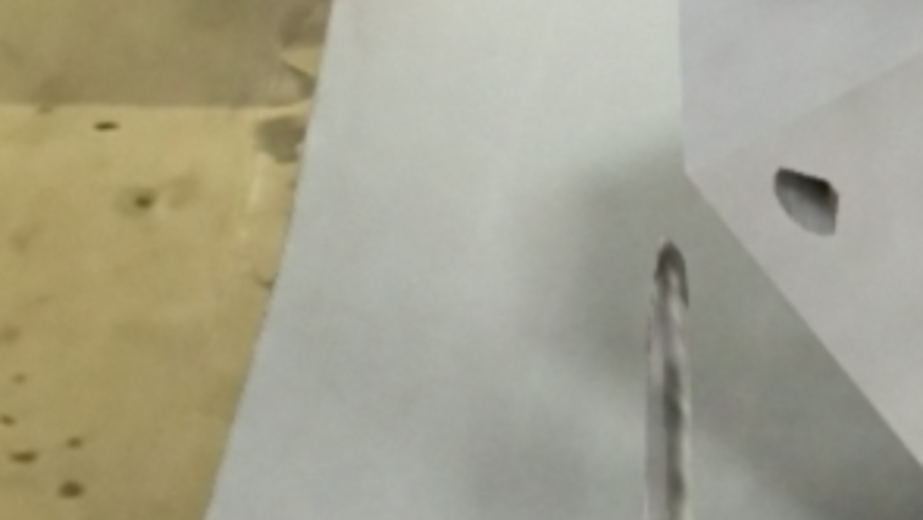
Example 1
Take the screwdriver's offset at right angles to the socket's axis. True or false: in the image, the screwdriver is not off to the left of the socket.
False

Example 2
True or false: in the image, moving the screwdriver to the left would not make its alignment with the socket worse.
False

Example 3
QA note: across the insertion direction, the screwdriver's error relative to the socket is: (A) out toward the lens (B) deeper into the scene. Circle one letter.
A

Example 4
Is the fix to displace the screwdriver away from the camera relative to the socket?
Yes

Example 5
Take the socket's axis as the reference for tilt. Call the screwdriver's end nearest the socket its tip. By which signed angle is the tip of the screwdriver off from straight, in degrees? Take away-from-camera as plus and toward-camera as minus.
+3°
